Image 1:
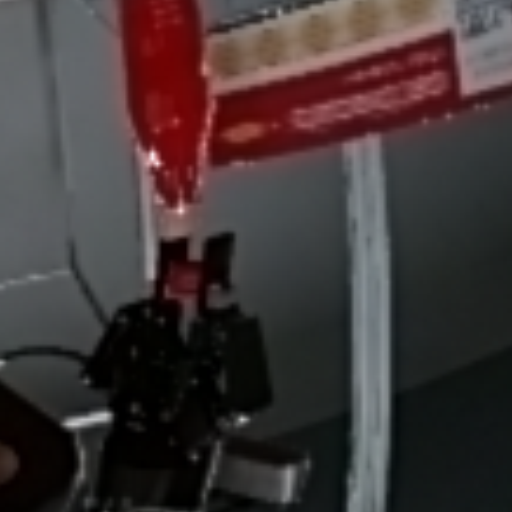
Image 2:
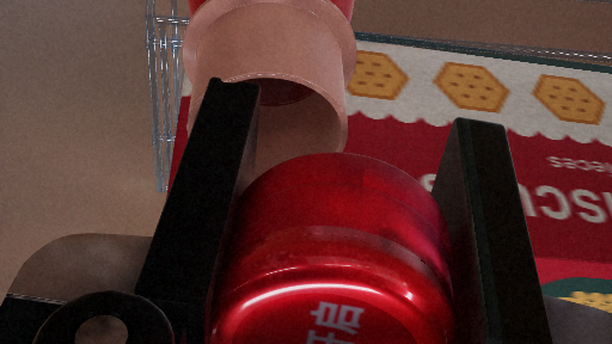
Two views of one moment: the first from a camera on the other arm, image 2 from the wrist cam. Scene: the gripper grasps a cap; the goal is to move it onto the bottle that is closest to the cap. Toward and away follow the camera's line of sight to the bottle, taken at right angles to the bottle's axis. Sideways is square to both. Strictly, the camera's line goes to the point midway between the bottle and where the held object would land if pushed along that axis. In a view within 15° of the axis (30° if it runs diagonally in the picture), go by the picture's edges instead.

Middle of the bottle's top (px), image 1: [180, 233]
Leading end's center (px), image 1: [193, 263]
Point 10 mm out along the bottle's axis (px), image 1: [181, 250]
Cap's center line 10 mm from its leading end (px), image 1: [190, 280]
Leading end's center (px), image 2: [338, 240]
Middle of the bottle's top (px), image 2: [268, 135]
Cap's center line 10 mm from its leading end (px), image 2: [332, 296]
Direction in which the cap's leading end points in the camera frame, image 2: [0.11, -0.58, 0.81]
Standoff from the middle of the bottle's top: 19 mm
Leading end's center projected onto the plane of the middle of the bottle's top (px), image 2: [330, 137]
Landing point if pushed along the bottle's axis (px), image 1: [192, 232]

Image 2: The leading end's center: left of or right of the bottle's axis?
Right

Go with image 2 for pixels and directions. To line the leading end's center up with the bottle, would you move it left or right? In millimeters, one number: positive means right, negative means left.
-9

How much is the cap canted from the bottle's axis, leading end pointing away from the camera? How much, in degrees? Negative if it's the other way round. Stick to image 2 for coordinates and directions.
+13

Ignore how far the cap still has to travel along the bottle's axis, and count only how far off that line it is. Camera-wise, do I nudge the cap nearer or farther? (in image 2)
nearer
